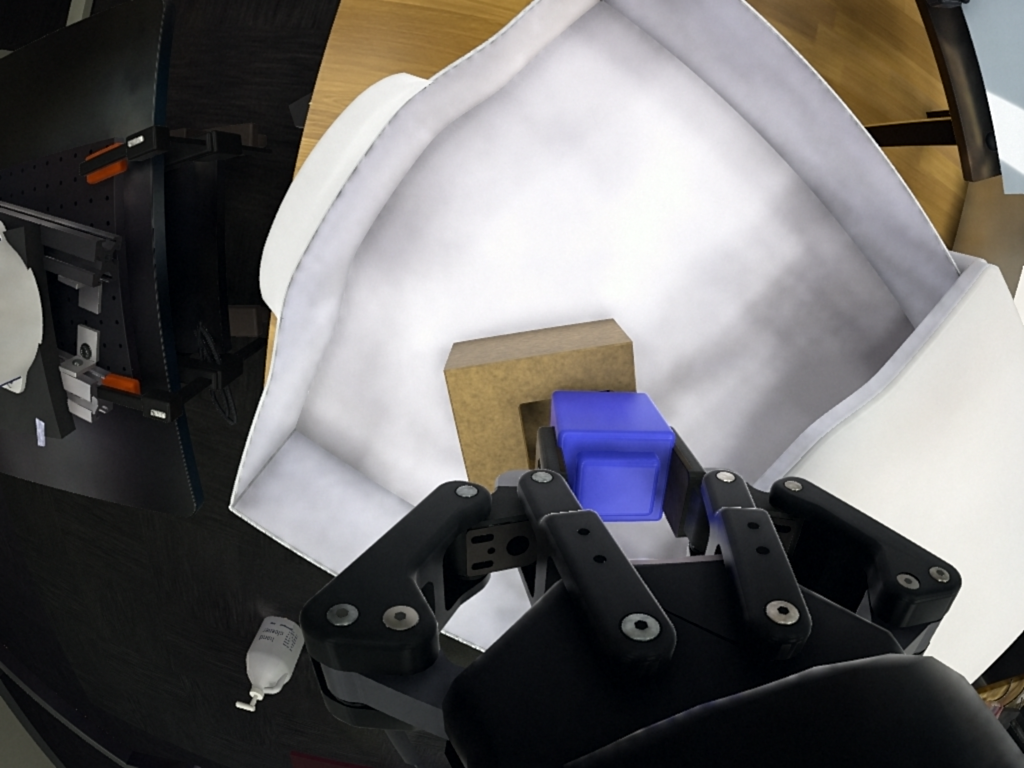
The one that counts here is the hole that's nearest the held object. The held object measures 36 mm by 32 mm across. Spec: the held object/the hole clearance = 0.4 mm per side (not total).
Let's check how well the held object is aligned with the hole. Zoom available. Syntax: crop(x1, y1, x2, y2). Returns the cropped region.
crop(420, 320, 680, 580)
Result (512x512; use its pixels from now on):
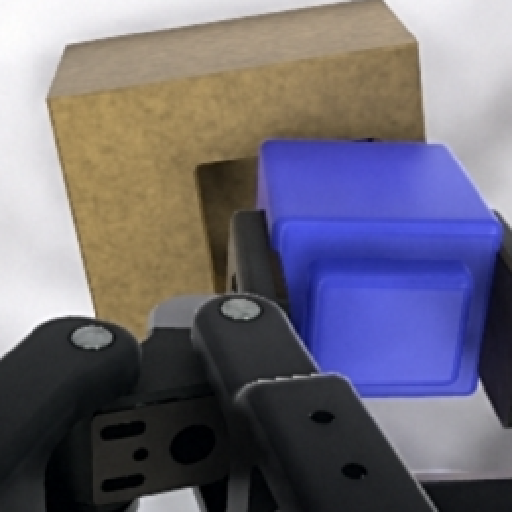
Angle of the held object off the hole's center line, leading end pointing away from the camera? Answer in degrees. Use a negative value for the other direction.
+3
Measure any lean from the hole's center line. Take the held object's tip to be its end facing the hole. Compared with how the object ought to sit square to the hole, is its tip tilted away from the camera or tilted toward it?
Away from the camera
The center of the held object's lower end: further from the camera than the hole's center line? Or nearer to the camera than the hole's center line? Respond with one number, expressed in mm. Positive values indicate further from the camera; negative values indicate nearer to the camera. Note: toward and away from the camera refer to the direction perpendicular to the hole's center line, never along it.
-0.3
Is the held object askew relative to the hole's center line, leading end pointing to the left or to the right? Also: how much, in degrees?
right, 1°
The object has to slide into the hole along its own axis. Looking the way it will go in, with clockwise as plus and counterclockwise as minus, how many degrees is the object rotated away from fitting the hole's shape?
+10°
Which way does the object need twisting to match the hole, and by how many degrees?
Counterclockwise, 10°
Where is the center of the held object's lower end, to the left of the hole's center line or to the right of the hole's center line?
right
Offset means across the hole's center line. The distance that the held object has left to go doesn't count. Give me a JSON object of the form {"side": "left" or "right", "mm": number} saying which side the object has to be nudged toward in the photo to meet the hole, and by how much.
{"side": "left", "mm": 10.0}
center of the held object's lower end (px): (349, 217)
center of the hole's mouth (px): (298, 227)
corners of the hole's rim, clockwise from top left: (191, 165), (384, 135), (396, 284), (216, 312)
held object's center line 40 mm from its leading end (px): (383, 318)
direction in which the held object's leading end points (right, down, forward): [0.02, -0.31, 0.95]
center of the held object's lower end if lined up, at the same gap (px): (300, 234)
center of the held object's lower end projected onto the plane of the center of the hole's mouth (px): (346, 210)
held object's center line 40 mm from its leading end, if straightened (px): (389, 328)
